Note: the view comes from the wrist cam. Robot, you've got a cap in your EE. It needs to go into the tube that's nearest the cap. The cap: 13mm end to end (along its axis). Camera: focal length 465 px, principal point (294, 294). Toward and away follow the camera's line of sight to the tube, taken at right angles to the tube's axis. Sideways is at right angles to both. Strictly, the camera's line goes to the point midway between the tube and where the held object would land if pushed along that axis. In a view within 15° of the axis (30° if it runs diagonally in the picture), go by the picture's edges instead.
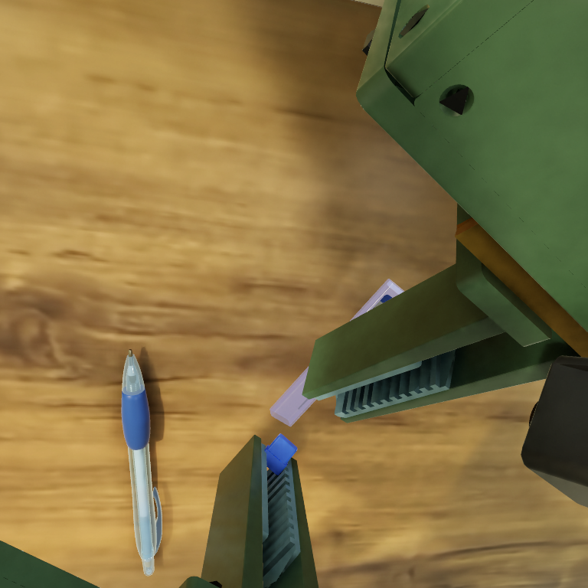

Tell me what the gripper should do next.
Swing the cap's rear end 2.9° left and 5.2° to the far side, pivoting on its leading end. Twist it 28.9° clockwise, as seen from its rear end. Shift the cap 0.87 cm left and 0.30 cm to the far side. Then slide it straight in.

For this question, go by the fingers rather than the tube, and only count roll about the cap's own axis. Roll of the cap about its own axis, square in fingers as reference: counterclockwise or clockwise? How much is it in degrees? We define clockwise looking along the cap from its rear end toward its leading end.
21.1° counterclockwise

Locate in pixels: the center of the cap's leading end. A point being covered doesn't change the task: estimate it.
(288, 441)

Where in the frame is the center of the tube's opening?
(280, 417)

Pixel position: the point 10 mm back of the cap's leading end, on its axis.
(272, 460)

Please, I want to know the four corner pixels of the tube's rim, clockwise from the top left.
(270, 409), (288, 420), (289, 426), (271, 415)

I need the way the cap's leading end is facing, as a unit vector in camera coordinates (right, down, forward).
[0.62, -0.77, -0.11]

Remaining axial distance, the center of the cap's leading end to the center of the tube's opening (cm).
0.33 cm

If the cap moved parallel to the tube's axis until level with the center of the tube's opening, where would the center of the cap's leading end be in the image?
(293, 436)

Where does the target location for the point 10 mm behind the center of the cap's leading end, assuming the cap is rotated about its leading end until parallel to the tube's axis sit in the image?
(272, 458)
